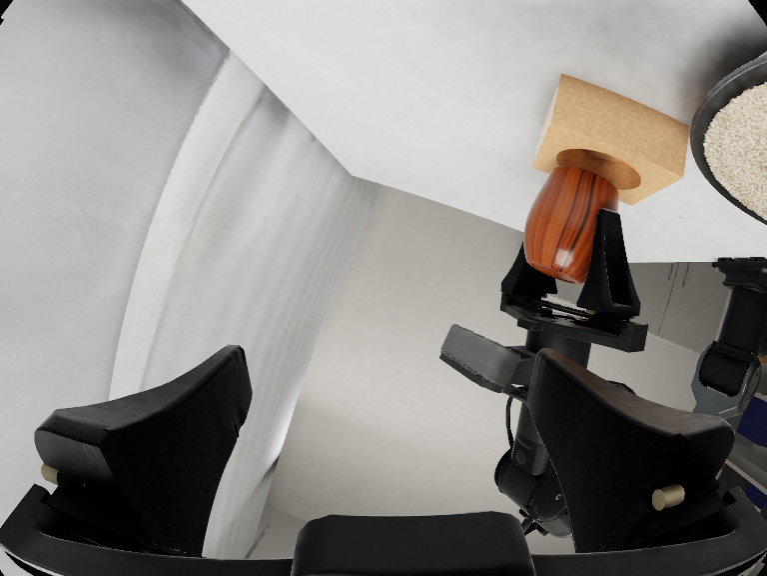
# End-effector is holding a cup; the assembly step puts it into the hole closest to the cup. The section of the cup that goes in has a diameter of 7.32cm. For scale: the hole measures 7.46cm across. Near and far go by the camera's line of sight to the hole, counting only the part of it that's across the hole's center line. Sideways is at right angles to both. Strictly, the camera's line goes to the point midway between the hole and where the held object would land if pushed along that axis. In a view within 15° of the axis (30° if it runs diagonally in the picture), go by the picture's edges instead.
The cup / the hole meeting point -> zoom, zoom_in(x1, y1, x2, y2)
zoom_in(510, 140, 700, 330)
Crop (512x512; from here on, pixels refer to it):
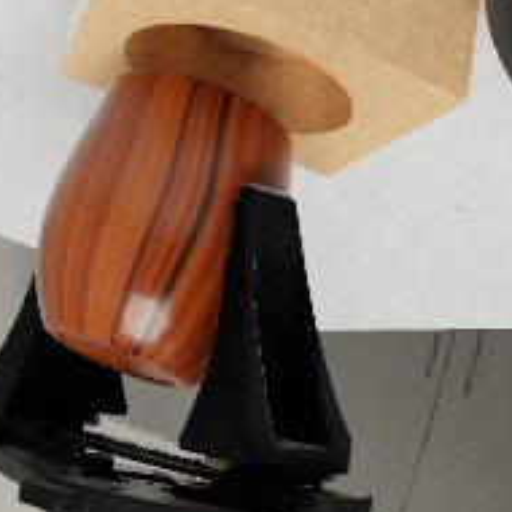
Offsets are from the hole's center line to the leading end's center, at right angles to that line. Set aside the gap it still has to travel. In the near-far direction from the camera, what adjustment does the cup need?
Move it nearer the camera.
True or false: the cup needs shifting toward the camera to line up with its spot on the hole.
True
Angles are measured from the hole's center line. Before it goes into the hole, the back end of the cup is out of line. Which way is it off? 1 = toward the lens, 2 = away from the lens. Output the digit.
1
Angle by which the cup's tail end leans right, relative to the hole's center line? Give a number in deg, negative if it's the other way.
-3
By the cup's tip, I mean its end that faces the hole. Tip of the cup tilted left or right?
Right
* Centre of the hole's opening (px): [237, 82]
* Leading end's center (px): [201, 120]
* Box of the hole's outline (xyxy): [123, 23, 353, 134]
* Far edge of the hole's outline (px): [227, 120]
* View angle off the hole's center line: 68°
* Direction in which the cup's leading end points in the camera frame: [0.39, -0.92, -0.06]
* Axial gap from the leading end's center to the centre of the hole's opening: 11 mm
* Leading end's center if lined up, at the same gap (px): [230, 114]
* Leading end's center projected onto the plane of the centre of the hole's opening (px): [208, 90]
